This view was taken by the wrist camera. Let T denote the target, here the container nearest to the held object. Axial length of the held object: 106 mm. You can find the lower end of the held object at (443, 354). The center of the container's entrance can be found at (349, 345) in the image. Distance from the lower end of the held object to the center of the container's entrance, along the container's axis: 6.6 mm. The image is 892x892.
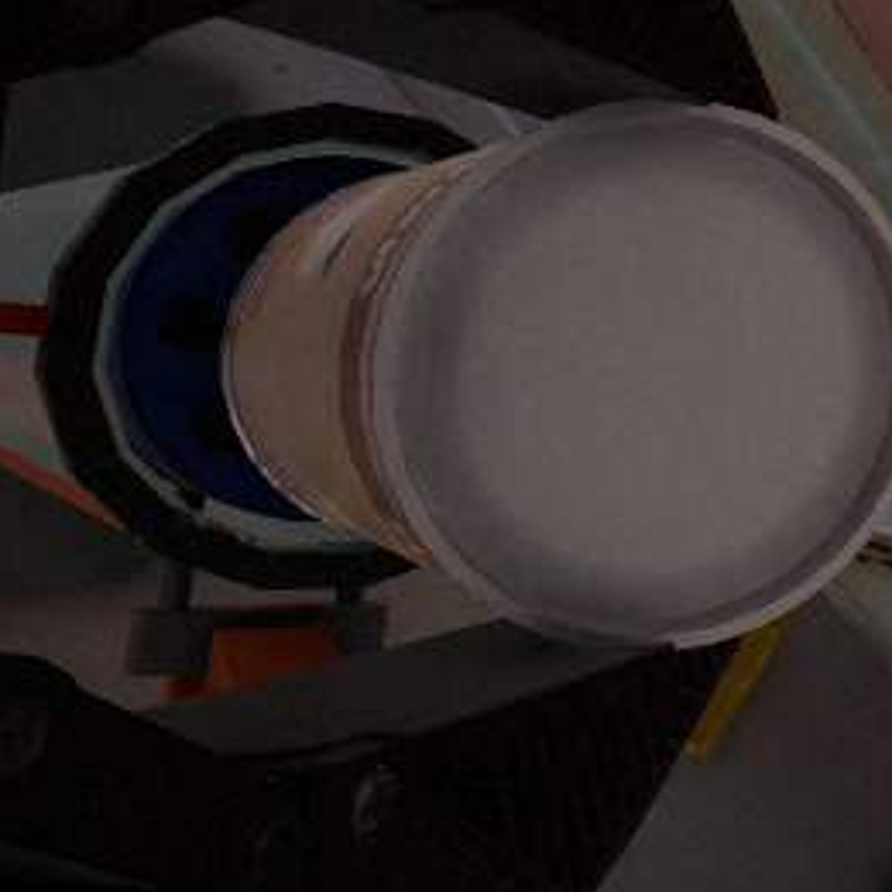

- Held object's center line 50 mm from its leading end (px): (534, 361)
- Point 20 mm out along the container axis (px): (391, 350)
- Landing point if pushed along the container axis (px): (429, 353)
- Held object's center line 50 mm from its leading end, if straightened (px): (571, 367)
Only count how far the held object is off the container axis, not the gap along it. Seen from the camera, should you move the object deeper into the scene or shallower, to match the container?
Shallower
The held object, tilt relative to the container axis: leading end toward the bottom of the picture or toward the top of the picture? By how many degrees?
Down, 0.4°
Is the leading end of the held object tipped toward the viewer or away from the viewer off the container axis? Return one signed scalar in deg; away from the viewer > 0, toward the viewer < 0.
5.8
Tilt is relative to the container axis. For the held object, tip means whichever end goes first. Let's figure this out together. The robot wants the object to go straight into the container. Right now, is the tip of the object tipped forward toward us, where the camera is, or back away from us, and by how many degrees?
Back away from us, 5.8 degrees.
